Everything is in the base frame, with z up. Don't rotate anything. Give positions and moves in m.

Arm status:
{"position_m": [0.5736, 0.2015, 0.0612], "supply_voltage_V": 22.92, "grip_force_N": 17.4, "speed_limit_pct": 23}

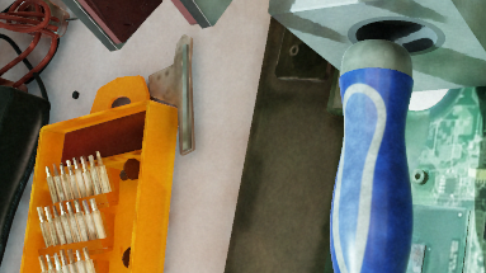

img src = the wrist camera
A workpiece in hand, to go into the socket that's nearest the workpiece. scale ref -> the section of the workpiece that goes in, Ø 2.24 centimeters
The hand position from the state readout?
[0.5736, 0.2015, 0.0612]
